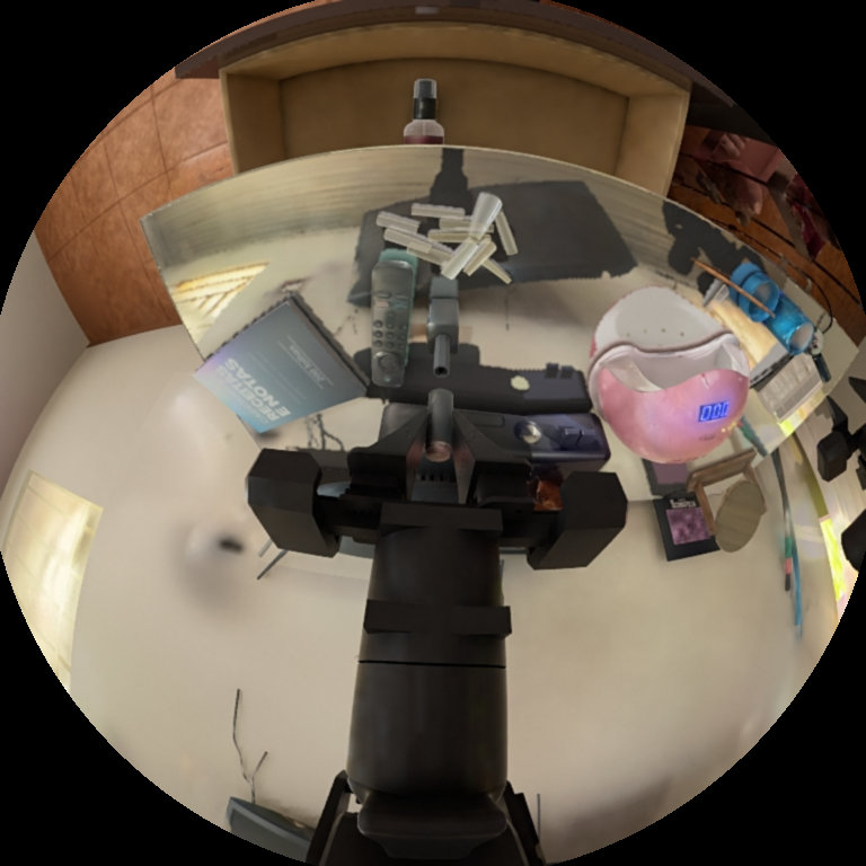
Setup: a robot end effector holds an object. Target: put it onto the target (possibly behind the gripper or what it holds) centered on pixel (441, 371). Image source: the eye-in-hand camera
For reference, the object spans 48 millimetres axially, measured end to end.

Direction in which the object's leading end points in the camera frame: [0.06, -0.87, 0.49]
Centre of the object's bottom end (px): (441, 395)
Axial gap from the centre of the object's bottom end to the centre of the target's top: 23.1 mm

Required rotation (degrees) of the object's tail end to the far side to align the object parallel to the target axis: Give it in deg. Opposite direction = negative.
-7

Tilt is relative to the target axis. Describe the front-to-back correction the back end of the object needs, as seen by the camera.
Leaning toward the camera

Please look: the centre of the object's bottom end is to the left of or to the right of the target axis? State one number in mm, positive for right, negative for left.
0.5
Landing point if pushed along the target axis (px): (441, 373)
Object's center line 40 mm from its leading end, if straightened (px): (438, 442)
